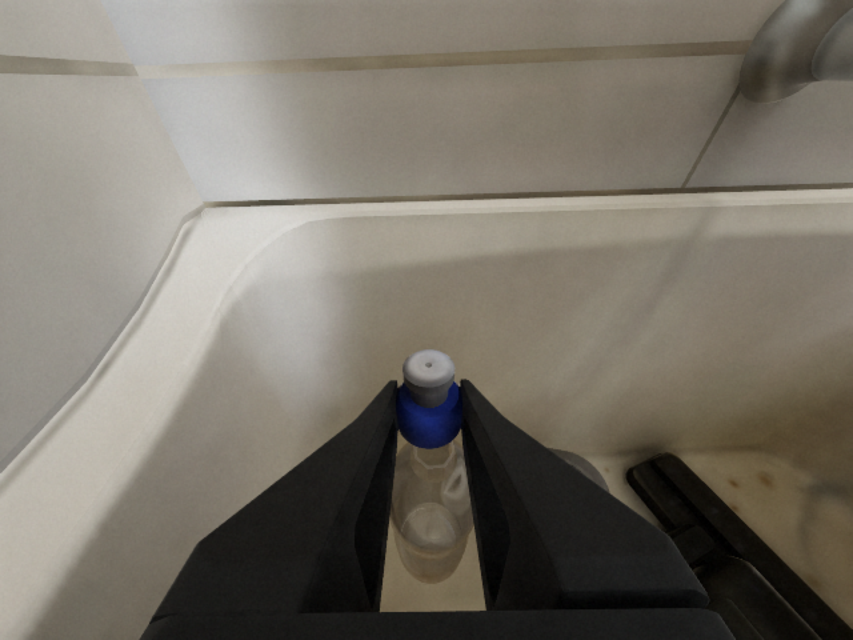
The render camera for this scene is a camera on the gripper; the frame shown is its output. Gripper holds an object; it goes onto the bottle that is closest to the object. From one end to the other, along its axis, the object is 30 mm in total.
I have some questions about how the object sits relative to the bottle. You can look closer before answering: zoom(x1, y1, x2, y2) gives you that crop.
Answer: zoom(360, 300, 540, 480)
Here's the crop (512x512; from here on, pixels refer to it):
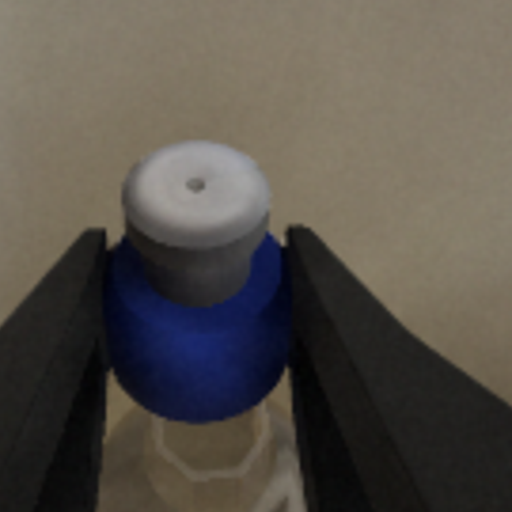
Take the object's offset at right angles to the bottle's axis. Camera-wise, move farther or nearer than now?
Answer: Farther
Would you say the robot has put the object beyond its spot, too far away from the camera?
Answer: No
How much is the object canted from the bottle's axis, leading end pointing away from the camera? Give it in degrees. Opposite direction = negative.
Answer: -6
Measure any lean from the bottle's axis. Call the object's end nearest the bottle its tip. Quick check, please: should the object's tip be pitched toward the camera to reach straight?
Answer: No
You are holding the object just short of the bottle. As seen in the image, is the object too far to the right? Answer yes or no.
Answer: No
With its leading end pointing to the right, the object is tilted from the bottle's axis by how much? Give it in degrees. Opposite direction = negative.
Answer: +1
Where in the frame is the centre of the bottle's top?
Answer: (210, 418)
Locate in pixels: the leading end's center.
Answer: (198, 336)
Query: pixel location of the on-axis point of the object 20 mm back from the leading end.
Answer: (196, 241)
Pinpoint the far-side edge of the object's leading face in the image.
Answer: (200, 264)
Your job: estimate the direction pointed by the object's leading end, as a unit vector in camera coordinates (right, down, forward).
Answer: [0.02, 0.82, 0.57]
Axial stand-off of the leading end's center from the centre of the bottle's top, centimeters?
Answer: 3.1 cm
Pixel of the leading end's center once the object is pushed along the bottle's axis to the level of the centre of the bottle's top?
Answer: (197, 432)
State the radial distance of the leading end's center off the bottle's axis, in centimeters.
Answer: 0.3
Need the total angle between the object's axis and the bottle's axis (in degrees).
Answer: 6
